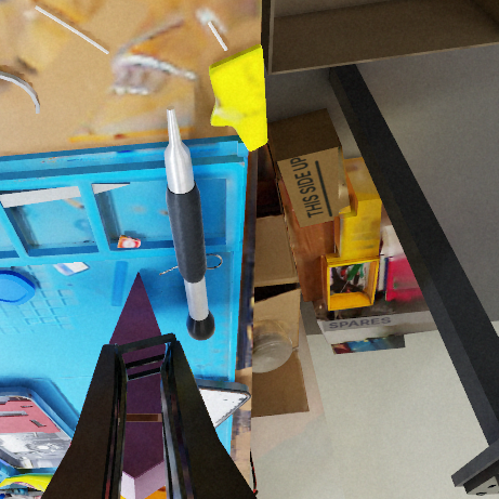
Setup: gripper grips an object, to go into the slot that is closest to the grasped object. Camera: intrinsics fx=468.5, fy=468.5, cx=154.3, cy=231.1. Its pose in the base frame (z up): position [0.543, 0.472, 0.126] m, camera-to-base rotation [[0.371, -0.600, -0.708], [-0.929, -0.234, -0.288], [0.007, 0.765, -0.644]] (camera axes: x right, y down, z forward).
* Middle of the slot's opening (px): [135, 417]
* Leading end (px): [145, 374]
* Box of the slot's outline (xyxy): [112, 414, 158, 421]
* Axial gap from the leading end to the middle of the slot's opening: 32 mm
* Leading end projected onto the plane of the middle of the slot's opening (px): [145, 410]
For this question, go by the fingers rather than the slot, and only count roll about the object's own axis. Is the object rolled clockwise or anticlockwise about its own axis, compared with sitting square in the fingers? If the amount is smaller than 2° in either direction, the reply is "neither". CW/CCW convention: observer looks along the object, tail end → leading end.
Anticlockwise
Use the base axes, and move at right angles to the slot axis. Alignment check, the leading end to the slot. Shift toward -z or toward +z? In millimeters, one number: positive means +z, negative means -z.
3
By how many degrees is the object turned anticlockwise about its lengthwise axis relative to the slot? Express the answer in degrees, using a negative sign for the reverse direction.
15
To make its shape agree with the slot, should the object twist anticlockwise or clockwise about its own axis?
Clockwise
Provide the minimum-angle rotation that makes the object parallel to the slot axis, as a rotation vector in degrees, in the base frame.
[-3, 9, 0]
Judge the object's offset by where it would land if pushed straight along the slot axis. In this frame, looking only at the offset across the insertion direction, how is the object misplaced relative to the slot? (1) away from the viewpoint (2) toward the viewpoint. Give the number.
1
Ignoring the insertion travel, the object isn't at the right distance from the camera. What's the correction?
Bring it closer to the camera.
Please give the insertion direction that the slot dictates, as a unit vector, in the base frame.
[-0.94, -0.35, 0.00]
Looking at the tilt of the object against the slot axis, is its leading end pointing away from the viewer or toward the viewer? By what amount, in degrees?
9° away
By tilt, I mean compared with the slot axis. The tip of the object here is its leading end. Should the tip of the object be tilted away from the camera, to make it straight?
No
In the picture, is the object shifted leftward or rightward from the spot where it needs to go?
It's shifted rightward.
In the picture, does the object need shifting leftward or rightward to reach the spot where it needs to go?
It needs shifting leftward.
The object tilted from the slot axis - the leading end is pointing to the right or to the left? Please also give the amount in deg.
0°
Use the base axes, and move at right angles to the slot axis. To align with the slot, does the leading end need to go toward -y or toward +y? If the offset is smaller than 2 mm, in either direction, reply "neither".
+y
